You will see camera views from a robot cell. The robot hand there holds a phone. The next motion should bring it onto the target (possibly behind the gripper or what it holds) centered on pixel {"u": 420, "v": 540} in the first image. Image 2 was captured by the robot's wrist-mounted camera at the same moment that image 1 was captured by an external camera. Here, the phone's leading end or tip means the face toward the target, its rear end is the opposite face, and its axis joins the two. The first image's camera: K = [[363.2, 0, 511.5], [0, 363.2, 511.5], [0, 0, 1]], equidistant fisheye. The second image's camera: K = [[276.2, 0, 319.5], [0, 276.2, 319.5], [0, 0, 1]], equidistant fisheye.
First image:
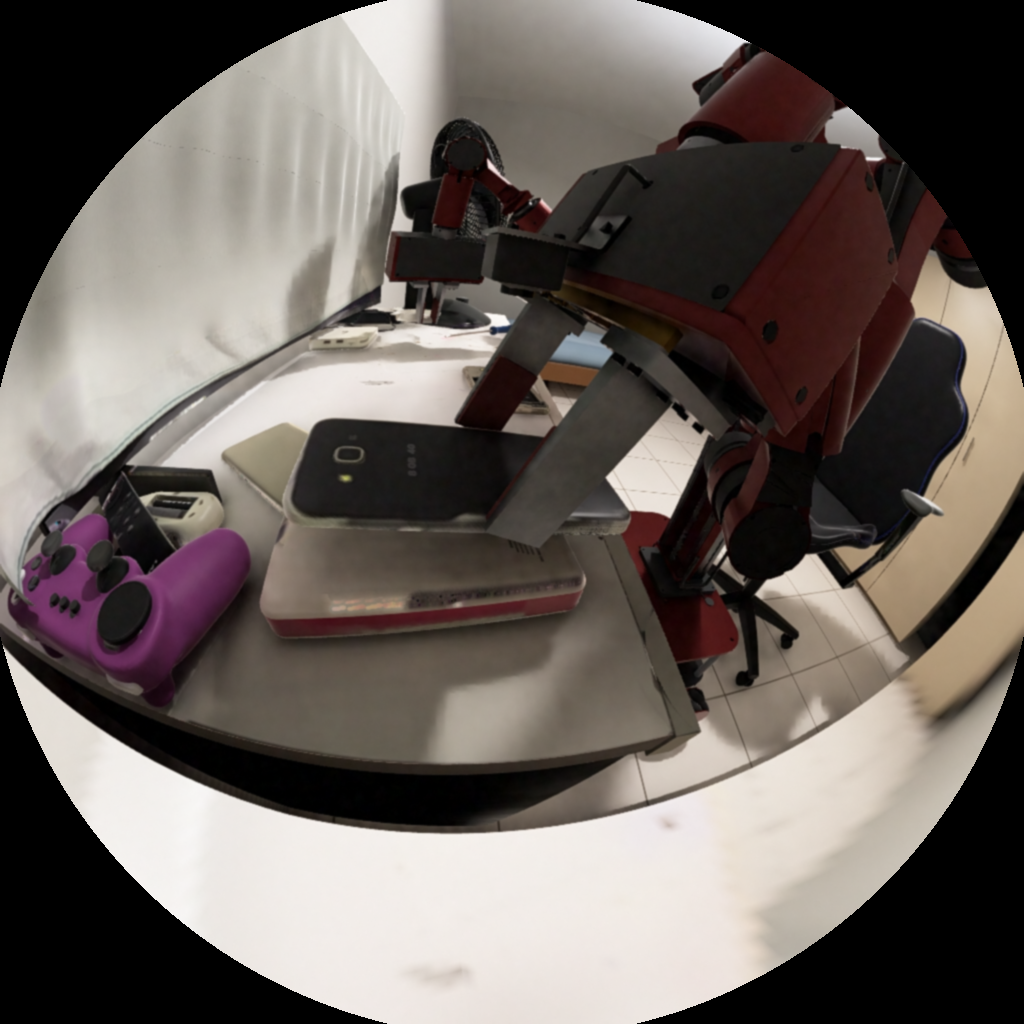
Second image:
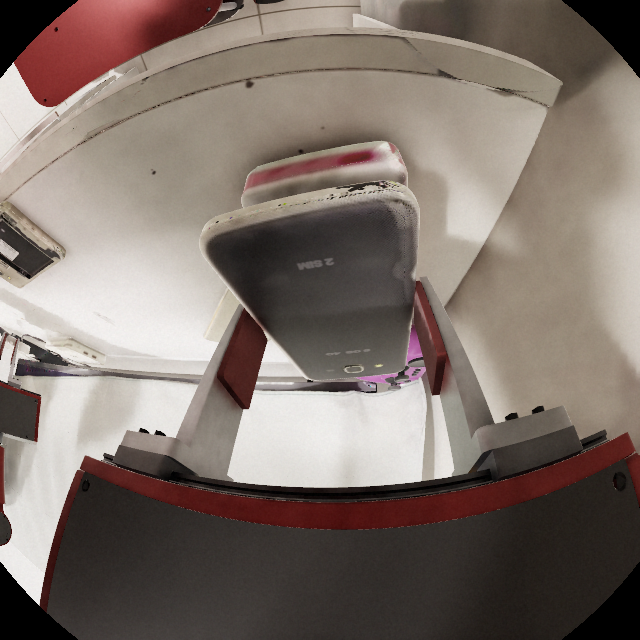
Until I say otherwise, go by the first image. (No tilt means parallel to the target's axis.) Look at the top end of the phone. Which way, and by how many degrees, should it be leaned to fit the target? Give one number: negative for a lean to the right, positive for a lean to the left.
+6°
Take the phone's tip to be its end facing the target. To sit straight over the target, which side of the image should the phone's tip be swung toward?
Right
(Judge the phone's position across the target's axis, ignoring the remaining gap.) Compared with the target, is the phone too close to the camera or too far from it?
Too far
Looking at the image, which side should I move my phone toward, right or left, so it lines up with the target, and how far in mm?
Left, 18.9 mm
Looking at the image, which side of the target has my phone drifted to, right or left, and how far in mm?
Right, 18.9 mm
